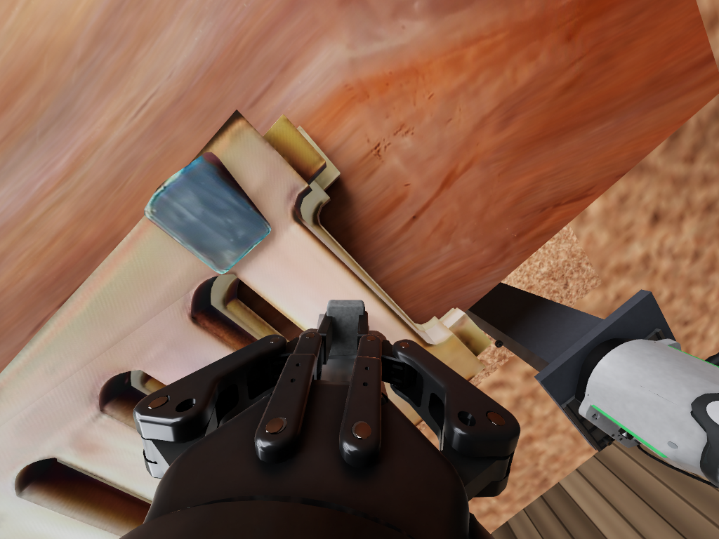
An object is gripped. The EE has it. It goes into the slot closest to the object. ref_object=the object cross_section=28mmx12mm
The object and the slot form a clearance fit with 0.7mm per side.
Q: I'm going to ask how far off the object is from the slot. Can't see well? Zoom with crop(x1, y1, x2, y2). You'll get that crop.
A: crop(300, 270, 400, 370)
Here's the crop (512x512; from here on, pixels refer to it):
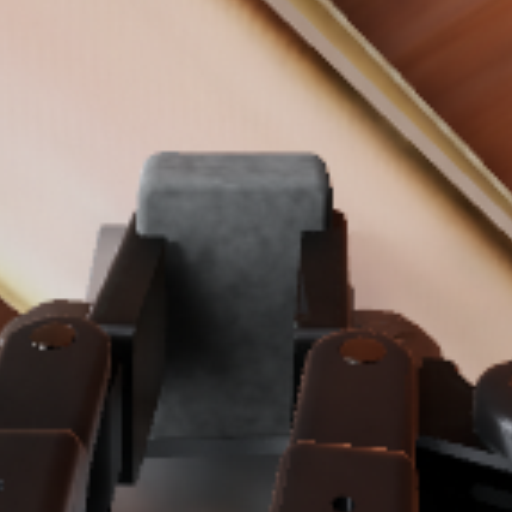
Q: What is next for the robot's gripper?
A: Move the object 0.5 mm to the near side. Then guide it straight in.
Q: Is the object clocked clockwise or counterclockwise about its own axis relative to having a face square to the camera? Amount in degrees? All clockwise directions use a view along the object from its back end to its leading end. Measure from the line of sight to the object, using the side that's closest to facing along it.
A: 1° counterclockwise
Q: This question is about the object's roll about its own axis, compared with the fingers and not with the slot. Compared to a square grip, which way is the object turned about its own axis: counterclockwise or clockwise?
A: Counterclockwise
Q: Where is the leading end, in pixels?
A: [230, 419]
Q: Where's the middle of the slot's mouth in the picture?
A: [231, 427]
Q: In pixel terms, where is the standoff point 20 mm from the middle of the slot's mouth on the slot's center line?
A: [233, 308]
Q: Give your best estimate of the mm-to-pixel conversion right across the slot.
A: 6.5
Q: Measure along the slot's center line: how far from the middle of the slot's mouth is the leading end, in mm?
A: 1.1 mm
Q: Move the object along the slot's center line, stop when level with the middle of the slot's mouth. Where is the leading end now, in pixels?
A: [230, 425]
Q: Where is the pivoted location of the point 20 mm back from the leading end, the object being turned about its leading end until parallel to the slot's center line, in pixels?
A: [232, 300]
